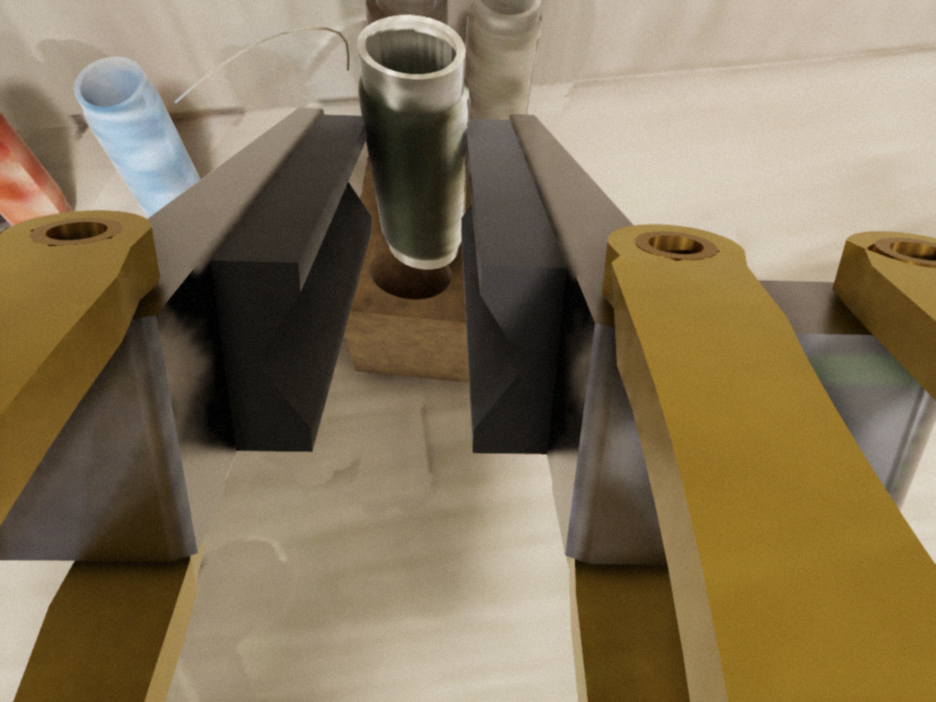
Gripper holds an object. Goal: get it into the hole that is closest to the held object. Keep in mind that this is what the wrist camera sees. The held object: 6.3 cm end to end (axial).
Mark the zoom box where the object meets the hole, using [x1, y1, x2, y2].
[120, 0, 530, 410]
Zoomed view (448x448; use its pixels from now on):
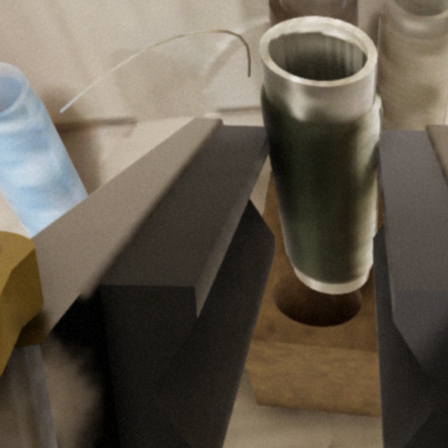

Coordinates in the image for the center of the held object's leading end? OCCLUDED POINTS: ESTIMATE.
x=331, y=267

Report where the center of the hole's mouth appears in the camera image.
x=317, y=296

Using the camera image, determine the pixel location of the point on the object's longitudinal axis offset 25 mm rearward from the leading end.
x=327, y=203

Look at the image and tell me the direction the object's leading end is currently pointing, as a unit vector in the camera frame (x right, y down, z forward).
[-0.03, 0.30, 0.95]

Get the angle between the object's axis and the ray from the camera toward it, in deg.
25.7

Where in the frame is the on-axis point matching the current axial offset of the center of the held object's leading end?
x=316, y=286

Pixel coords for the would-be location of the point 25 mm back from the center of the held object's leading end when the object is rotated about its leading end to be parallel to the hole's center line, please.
x=328, y=190

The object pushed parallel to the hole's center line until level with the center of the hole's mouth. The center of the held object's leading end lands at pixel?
x=332, y=278

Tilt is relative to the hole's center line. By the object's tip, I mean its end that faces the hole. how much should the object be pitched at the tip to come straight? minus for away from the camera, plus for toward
+5.9°

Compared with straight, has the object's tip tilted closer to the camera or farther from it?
Farther from the camera.

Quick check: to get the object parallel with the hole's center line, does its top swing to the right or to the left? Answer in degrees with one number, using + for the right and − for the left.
0.7

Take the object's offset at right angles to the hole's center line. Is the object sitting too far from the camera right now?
Yes

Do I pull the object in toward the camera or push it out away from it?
Pull it in toward the camera, 4.1 mm.
